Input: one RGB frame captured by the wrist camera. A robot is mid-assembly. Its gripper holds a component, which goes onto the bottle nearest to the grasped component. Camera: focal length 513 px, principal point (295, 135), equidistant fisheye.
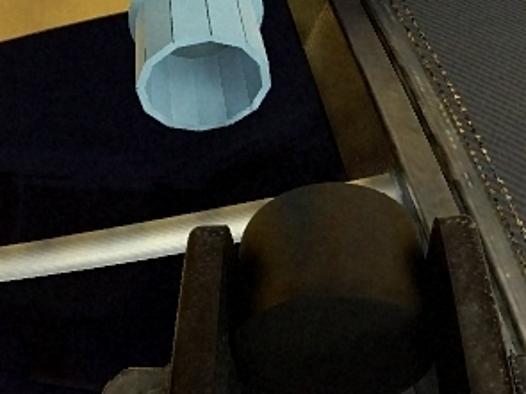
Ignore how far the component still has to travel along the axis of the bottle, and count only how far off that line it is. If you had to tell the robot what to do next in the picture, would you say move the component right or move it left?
I'd say move it left.
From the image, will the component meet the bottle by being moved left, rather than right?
Yes
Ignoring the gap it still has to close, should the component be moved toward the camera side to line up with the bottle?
Yes
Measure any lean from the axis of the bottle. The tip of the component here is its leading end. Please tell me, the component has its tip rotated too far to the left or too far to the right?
Too far to the right.
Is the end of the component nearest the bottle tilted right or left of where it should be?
right
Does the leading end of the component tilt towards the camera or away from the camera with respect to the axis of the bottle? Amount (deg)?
23 deg away
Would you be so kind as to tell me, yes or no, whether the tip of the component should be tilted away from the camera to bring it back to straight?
No
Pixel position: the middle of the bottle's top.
(204, 87)
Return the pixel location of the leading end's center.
(330, 254)
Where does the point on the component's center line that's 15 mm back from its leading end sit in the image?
(333, 310)
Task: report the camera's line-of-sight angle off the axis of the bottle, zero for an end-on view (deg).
46
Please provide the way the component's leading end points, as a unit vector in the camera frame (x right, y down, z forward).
[0.02, -0.51, 0.86]
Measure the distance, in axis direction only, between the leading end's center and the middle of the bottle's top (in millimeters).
42.2
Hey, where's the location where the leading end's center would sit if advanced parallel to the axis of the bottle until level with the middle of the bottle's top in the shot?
(287, 103)
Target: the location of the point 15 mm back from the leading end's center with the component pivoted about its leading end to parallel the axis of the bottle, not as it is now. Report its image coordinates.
(349, 321)
